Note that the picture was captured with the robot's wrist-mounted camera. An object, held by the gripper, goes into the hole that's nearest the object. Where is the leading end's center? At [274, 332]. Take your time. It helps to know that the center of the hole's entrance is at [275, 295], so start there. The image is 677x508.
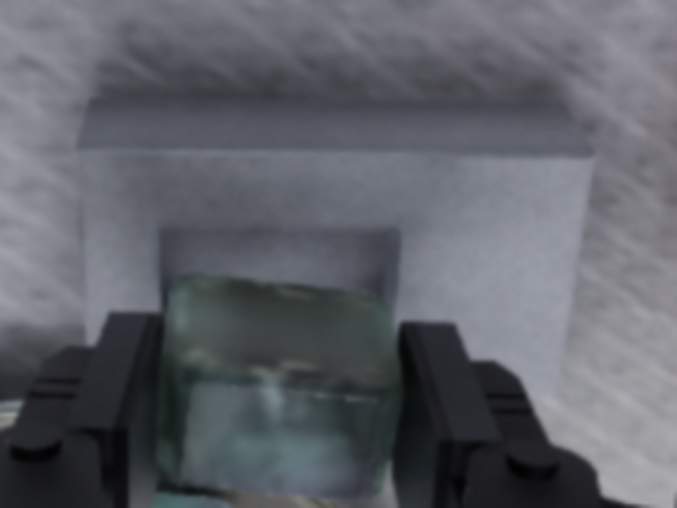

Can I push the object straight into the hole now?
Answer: Not yet. Turn the object 7 deg counterclockwise, as seen from its rear end. Then push it straight in.

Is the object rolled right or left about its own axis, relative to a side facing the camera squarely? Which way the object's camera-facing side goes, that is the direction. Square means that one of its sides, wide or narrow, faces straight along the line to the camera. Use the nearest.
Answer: right

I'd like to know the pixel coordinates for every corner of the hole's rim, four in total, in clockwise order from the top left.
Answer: [150, 223], [402, 226], [391, 363], [154, 361]

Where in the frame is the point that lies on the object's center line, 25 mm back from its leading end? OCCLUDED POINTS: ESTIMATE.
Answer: [276, 441]

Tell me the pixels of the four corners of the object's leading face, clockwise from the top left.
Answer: [180, 266], [384, 289], [362, 395], [167, 374]

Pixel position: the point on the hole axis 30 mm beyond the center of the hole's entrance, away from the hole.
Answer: [280, 416]

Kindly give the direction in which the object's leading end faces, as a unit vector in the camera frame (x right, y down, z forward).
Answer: [0.00, -0.47, 0.88]

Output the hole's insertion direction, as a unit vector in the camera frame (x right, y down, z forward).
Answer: [-0.01, -0.47, 0.88]

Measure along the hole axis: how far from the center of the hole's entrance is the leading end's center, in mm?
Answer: 10 mm

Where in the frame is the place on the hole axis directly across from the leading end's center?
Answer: [276, 333]

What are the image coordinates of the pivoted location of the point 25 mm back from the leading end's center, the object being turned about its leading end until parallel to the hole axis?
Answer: [278, 441]

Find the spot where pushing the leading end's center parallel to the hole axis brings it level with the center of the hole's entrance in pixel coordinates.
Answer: [272, 295]
